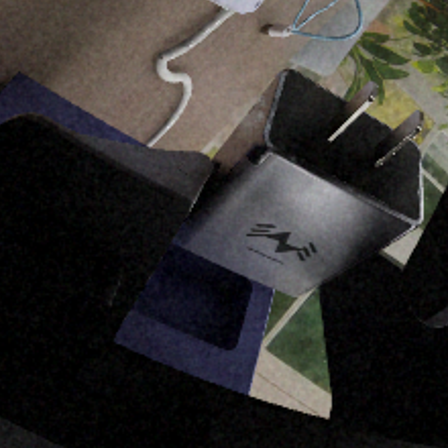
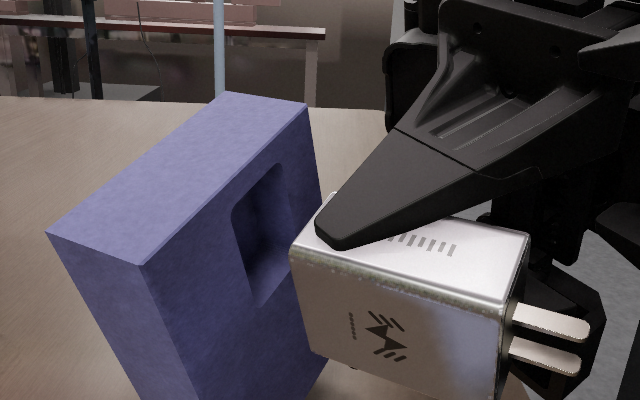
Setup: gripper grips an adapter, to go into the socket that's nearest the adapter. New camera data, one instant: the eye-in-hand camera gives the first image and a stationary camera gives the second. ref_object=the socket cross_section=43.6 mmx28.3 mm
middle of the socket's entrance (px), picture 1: (186,291)
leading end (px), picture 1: (249,236)
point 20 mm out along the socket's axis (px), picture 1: (209,271)
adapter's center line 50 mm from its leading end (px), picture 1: (348,149)
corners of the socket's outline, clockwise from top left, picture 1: (142,227), (254,281), (235,353), (110,299)
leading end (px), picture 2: (322,273)
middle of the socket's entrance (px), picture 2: (268,237)
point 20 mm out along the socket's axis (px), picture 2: (322,252)
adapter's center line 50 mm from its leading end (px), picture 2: (504,327)
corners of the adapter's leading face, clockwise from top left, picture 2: (334,184), (351,290), (310,356), (283,250)
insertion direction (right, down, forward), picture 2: [-0.87, -0.21, 0.45]
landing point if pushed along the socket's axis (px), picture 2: (242,248)
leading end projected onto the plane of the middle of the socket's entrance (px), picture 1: (214,267)
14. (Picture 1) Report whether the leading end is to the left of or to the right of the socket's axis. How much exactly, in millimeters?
right, 9 mm
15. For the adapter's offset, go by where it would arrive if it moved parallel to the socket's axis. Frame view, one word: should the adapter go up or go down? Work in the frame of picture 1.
down
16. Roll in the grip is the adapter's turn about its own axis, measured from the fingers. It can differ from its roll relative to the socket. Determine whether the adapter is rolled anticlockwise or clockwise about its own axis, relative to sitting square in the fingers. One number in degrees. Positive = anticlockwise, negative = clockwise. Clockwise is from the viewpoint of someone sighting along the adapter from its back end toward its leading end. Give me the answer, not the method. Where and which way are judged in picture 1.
1.0
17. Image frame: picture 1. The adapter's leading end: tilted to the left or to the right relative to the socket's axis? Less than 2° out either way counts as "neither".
neither
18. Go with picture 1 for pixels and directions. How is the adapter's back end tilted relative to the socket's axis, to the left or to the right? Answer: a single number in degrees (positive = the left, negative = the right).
-0.6
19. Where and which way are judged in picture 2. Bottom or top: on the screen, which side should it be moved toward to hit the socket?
top
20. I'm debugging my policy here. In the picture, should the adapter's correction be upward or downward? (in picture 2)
Upward
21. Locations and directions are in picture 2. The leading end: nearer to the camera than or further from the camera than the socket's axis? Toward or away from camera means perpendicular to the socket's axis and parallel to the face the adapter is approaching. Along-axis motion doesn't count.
nearer
